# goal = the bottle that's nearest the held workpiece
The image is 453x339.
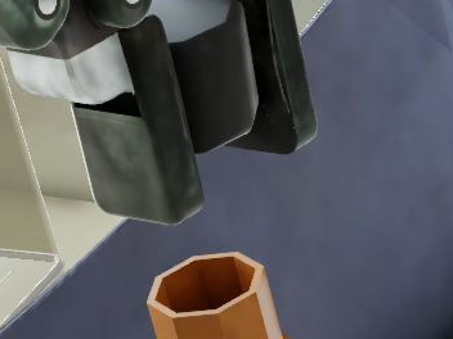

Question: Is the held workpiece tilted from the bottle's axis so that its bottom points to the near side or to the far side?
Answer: Near side
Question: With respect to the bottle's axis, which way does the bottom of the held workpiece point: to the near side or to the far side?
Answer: Near side
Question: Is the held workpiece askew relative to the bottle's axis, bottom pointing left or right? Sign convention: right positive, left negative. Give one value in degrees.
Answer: -4
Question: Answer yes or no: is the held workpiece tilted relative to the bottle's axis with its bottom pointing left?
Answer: Yes
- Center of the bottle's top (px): [205, 284]
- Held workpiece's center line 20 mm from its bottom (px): [167, 24]
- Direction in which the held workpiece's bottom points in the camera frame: [0.18, 0.88, 0.45]
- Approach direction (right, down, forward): [0.25, 0.84, 0.49]
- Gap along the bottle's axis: 31 mm
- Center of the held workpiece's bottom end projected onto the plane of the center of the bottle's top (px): [227, 276]
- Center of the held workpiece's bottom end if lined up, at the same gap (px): [163, 135]
